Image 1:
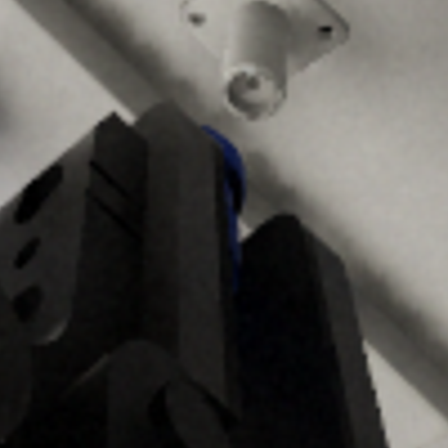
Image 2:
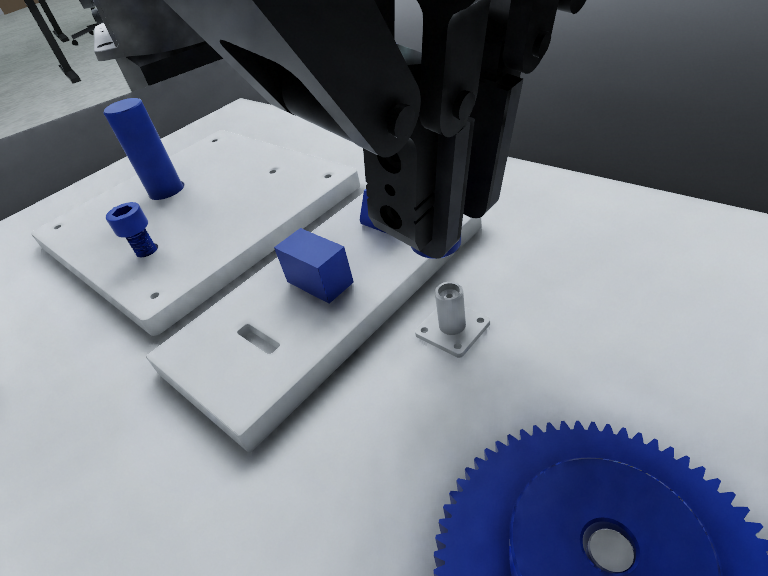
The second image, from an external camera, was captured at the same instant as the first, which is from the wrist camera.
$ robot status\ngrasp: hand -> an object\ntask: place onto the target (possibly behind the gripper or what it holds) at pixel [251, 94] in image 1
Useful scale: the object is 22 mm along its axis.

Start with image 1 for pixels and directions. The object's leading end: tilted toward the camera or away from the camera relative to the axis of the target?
away
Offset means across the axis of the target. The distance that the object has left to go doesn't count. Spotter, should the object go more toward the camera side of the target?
Yes
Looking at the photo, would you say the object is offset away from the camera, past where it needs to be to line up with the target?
Yes
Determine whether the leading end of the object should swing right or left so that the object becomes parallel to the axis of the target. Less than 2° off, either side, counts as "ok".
right
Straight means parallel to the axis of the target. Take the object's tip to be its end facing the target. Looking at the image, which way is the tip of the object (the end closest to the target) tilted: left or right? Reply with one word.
left
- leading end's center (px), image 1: [183, 171]
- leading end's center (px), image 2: [435, 242]
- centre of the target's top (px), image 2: [448, 290]
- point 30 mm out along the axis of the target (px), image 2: [439, 203]
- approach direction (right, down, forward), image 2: [0.16, 0.73, 0.66]
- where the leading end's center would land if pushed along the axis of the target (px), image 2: [439, 276]
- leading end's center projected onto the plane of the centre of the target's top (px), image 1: [198, 98]
